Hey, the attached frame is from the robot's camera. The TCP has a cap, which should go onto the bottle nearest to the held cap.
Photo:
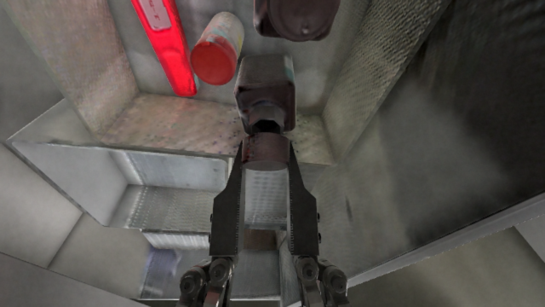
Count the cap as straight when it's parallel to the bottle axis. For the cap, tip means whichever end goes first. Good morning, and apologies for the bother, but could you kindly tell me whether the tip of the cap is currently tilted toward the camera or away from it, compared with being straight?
Toward
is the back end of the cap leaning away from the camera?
yes
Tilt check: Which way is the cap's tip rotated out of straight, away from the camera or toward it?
The tip is rotated 25° toward the camera.
